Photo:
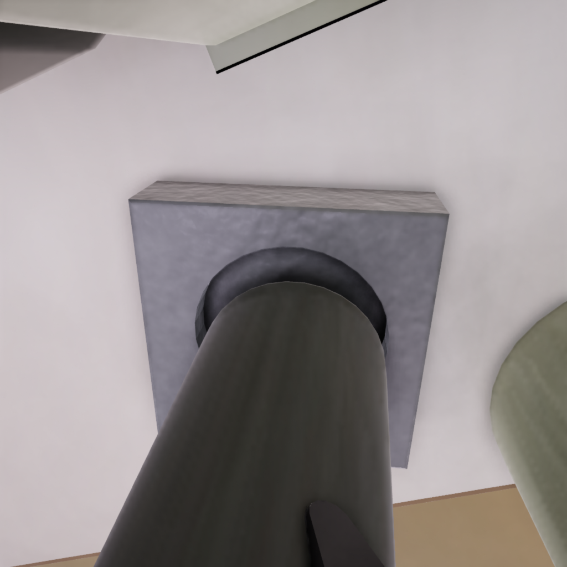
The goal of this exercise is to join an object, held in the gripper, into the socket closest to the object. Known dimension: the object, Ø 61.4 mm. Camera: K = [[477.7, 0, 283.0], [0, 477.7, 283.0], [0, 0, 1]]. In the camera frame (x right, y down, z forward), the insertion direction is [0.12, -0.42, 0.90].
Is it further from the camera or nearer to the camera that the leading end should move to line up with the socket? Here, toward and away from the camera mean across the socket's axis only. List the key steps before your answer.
Leading end at (293, 361), socket at (289, 337)
Gap along the axis ≈ 2.4 mm
Pushed straight in, it lands at (294, 357)
Its miss has a component of 18.1 px further from the camera
Scale that way ≈ 2.44 px/mm
Offset = 18.1 / 2.44 = 7.4 mm
So: Nearer
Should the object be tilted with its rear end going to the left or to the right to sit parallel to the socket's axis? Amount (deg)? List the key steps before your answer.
Leading end at (293, 361)
50 mm back along its center line: (271, 471)
If it were straight, that would be at (274, 474)
The difference has a component of 3.4 px to the left
At about 4.01 px/mm, that's 3.4 / 4.01 = 0.8 mm
Its rear end leans asin(0.8 / 50) = 1° that way, so its leading end points to the right
So: Right, 1 degree
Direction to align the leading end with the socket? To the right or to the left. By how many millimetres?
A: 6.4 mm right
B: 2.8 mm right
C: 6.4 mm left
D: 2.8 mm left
D
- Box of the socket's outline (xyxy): [195, 246, 389, 415]
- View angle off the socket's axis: 32 degrees
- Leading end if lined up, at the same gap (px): (289, 341)
